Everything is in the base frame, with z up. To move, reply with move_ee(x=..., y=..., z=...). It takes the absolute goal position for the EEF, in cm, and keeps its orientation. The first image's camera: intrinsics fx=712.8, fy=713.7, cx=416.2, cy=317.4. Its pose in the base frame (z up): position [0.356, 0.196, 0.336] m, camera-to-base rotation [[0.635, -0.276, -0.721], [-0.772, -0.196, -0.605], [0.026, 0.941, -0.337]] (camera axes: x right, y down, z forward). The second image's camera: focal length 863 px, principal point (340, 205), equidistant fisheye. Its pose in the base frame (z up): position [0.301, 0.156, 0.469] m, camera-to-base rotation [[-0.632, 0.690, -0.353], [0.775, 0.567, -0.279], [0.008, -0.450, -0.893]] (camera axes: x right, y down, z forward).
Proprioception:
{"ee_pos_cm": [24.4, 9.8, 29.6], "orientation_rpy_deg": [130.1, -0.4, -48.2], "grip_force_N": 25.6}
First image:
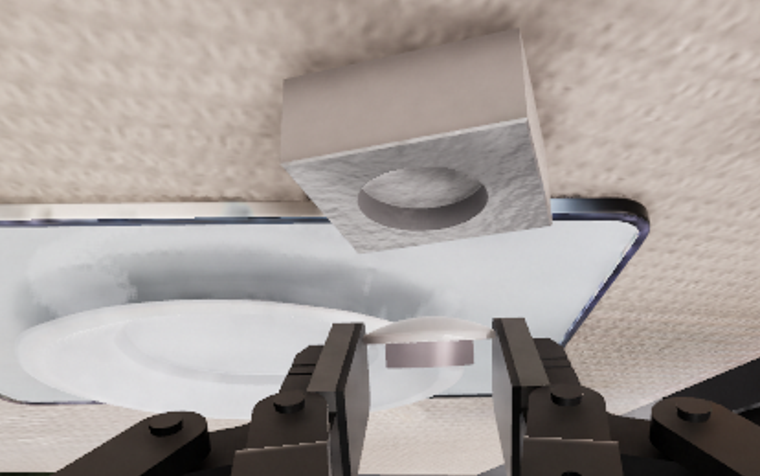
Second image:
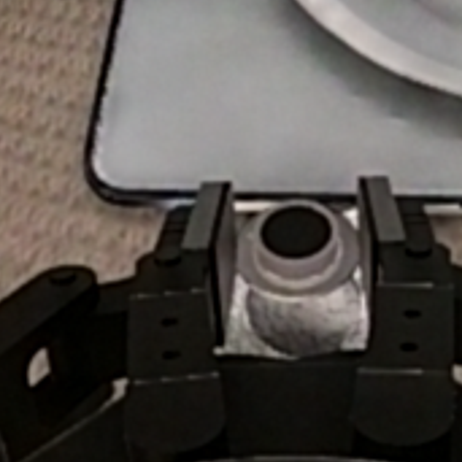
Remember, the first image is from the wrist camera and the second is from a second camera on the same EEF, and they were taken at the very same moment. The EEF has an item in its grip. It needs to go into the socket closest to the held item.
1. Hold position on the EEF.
move_ee(x=24.4, y=9.8, z=29.6)
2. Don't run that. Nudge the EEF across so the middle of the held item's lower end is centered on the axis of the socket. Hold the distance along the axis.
move_ee(x=24.3, y=9.8, z=29.6)
